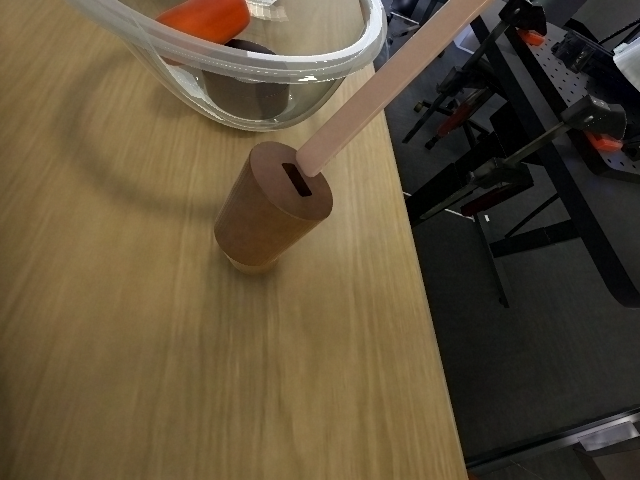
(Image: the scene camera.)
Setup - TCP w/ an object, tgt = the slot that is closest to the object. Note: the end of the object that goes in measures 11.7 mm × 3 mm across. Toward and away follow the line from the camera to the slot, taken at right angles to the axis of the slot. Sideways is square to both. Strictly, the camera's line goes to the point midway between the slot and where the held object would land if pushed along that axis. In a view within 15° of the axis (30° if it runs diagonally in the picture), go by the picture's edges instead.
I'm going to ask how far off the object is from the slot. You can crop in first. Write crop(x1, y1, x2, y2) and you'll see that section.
crop(240, 50, 430, 240)
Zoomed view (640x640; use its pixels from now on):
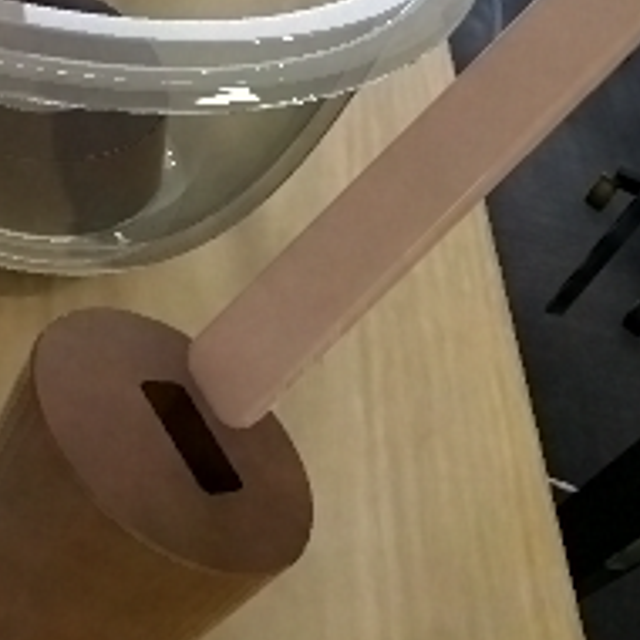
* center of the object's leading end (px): (208, 397)
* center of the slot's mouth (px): (192, 436)
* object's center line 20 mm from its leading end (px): (339, 267)
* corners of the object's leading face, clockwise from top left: (177, 357), (192, 360), (238, 436), (225, 435)
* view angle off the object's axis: 67°
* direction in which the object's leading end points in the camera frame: [-0.71, 0.47, 0.52]
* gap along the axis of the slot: 3.8 mm
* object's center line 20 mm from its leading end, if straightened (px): (321, 256)
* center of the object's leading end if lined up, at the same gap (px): (210, 414)
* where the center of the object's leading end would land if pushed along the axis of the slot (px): (191, 418)
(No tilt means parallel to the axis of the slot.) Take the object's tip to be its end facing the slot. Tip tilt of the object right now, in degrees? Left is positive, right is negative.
+6°
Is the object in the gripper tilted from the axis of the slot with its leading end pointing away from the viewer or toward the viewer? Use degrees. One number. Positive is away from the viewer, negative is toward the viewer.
-8
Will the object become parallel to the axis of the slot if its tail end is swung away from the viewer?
no
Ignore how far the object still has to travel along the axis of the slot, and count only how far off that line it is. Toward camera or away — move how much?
2.6 mm toward the camera.
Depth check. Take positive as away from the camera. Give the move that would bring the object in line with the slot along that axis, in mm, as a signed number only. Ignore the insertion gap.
-2.6
